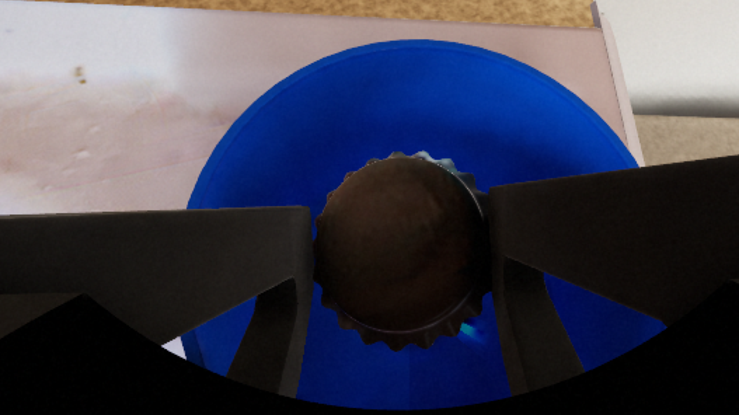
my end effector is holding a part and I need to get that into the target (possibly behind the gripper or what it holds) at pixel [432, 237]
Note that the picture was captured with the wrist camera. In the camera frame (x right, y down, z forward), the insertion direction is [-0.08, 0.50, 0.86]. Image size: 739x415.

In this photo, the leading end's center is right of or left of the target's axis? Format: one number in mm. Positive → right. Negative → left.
-5
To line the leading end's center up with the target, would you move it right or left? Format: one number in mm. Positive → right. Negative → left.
5
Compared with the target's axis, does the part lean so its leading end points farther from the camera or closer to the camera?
Farther
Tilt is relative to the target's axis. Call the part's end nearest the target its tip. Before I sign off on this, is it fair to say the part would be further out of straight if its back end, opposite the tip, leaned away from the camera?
No
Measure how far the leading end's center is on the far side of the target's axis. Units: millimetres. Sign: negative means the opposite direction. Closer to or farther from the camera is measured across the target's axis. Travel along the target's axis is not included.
-7
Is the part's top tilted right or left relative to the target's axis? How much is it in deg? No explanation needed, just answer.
Left, 13 degrees
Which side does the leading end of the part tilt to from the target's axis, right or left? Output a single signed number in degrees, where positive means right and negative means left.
13
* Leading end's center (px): (403, 244)
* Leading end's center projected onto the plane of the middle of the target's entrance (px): (399, 261)
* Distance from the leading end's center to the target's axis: 8 mm
